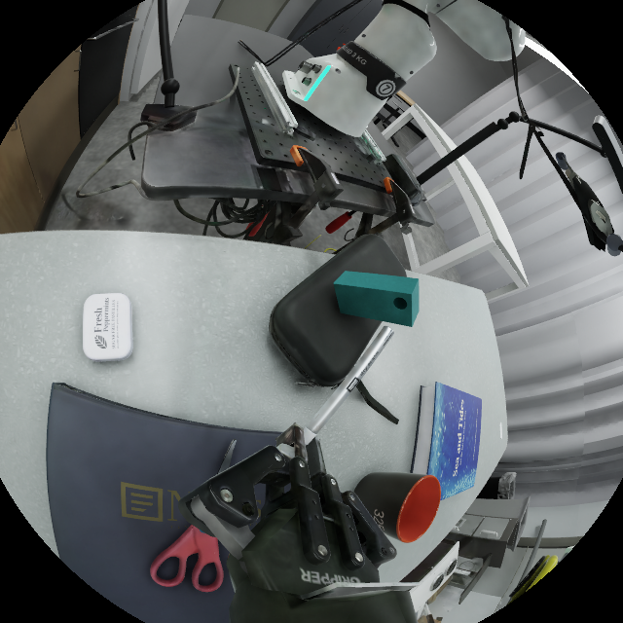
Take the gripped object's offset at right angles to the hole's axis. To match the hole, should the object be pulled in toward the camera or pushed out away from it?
Pulled in

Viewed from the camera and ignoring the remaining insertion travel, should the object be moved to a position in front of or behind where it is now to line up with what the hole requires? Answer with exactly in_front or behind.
in_front

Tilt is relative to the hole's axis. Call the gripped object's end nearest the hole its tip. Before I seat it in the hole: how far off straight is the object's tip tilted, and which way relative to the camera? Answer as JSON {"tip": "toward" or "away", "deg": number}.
{"tip": "toward", "deg": 23}

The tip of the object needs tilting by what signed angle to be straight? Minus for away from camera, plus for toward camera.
-23°

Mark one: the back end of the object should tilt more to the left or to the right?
right
